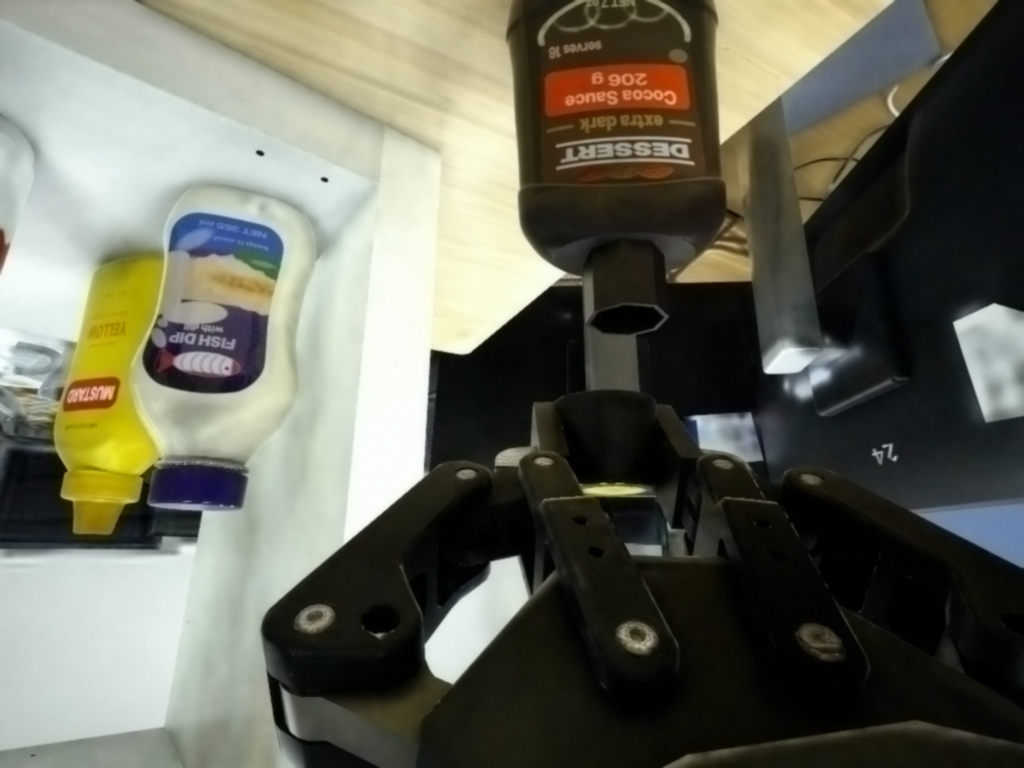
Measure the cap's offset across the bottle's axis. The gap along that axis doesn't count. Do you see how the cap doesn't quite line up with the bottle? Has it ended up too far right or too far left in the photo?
It's ended up too far left.
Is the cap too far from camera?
Yes
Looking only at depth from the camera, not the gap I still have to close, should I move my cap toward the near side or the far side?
Toward the near side.
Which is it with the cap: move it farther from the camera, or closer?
Move it closer to the camera, 1.4 mm.
